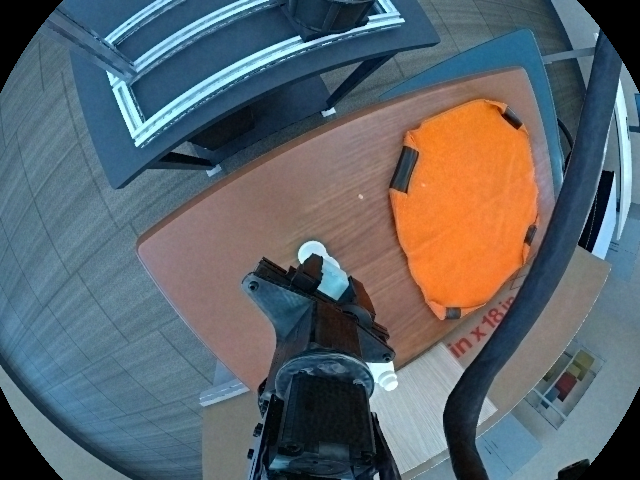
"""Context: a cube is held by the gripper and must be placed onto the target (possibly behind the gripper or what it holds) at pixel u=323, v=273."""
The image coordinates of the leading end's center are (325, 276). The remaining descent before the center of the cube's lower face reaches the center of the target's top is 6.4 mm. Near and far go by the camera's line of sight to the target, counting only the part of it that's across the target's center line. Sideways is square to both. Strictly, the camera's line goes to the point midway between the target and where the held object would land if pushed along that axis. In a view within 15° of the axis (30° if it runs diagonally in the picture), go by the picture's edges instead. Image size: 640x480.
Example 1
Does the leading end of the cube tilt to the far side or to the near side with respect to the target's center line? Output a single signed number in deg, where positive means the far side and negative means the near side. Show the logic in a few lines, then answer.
Leading end at (325, 276)
20 mm back along its center line: (325, 286)
If it were straight, that would be at (331, 287)
The difference has a component of 3.4 px to the near side
At about 1.18 px/mm, that's 3.4 / 1.18 = 2.9 mm
Its tail end leans asin(2.9 / 20) = 8° that way, so its leading end points to the far side
Final answer: 8

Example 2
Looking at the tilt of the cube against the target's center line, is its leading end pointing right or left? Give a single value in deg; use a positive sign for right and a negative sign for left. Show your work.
Leading end at (325, 276)
20 mm back along its center line: (325, 286)
If it were straight, that would be at (331, 287)
The difference has a component of 4.4 px left
At about 1.38 px/mm, that's 4.4 / 1.38 = 3.2 mm
Its tail end leans asin(3.2 / 20) = 9° that way, so its leading end points right
Final answer: 9

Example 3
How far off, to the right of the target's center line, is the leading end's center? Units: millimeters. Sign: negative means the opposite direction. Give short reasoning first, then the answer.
Leading end at (325, 276), target at (323, 273)
Gap along the axis ≈ 6.4 mm
Pushed straight on, it lands at (323, 273)
Its miss has a component of 0.2 px left
Scale that way ≈ 1.21 px/mm
Offset = 0.2 / 1.21 = 0.2 mm
Final answer: -0.2

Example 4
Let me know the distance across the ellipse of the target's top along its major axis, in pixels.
36 px

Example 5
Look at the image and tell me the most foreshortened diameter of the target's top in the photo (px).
32 px

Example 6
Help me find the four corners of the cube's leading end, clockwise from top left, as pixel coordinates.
(321, 256), (346, 272), (329, 295), (303, 280)

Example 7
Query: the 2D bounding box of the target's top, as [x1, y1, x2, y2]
[305, 256, 340, 289]

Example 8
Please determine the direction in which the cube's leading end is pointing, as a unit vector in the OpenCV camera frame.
[-0.01, -0.22, 0.98]

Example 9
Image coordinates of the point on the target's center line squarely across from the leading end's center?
(325, 276)

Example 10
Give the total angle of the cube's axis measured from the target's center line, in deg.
13 deg
